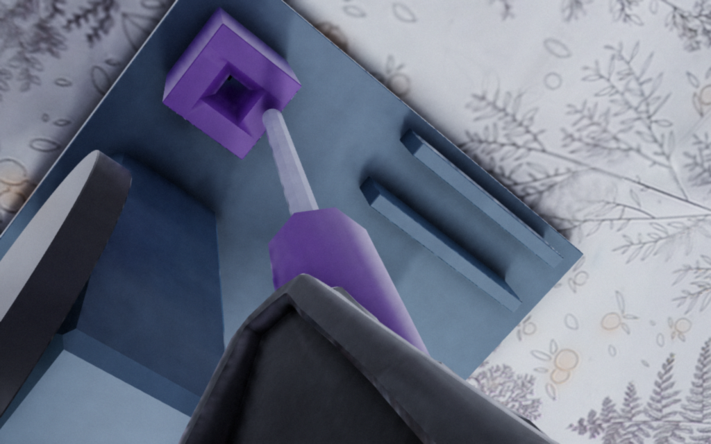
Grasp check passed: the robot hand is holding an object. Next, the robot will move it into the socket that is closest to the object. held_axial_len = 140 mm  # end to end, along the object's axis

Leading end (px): (271, 116)
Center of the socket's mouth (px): (233, 94)
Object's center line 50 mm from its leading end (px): (293, 181)
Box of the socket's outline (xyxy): [202, 64, 263, 123]
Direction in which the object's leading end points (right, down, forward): [-0.19, -0.39, 0.90]
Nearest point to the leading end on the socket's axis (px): (233, 96)
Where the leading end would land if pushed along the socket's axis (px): (270, 113)
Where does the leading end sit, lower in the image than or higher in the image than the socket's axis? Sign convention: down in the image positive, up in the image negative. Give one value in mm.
5.7
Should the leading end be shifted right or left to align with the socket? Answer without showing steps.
Left
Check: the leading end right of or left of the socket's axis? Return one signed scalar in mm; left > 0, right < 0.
-9.6
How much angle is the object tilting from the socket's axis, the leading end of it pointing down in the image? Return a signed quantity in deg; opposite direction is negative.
-1
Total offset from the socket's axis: 11.2 mm
